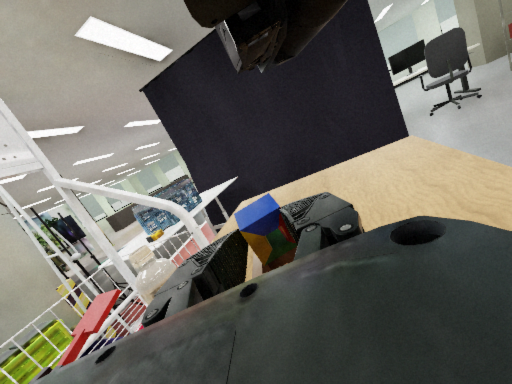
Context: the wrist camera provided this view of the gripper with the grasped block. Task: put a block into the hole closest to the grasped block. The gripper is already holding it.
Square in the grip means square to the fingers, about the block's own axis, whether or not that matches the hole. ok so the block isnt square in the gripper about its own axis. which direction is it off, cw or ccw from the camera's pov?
ccw

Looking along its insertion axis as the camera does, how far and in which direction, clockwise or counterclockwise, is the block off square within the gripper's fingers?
It's 9° counterclockwise off square in the fingers.

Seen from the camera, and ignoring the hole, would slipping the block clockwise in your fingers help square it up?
Yes

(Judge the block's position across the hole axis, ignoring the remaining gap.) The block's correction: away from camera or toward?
Toward the camera.

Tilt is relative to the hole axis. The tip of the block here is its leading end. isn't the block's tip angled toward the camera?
no

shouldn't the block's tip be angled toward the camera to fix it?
yes

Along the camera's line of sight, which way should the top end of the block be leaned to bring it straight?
Away from the camera

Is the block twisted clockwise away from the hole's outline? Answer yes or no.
No

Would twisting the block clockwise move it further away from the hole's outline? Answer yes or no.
No
